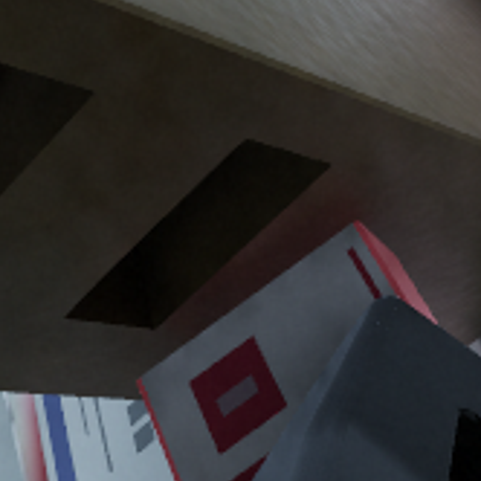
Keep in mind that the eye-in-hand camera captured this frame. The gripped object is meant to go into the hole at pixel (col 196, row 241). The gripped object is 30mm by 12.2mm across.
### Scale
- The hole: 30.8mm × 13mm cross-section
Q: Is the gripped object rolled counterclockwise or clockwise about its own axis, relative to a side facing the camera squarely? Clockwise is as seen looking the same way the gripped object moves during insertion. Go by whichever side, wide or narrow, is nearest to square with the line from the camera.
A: counterclockwise
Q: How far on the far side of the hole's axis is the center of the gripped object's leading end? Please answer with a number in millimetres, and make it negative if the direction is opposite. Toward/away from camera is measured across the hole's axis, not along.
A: 13.0
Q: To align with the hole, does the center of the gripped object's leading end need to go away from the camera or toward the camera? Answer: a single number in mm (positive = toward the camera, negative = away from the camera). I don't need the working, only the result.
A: 13.0
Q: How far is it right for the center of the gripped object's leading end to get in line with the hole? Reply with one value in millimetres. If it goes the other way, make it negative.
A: -4.9
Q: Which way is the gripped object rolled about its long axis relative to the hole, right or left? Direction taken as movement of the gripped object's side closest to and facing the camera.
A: right
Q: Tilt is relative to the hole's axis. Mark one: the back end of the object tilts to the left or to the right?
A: right
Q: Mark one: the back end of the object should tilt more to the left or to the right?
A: left
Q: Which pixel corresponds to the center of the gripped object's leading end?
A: [269, 313]
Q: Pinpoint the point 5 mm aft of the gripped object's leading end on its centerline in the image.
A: [288, 351]
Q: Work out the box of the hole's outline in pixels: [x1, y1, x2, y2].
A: [61, 137, 332, 329]
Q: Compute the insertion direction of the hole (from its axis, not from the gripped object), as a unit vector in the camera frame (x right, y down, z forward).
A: [-0.35, -0.67, 0.65]
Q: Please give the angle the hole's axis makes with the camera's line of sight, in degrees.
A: 59
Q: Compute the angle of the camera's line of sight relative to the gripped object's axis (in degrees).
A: 64
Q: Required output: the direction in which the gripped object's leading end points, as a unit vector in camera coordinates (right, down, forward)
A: [-0.45, -0.63, 0.63]
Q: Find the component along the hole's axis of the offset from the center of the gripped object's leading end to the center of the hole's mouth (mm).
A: 4.2
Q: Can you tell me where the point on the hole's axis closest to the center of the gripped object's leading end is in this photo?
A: [207, 275]
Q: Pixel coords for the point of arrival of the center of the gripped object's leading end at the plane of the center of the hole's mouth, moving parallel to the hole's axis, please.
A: [257, 281]
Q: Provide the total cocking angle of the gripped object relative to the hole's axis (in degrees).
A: 6
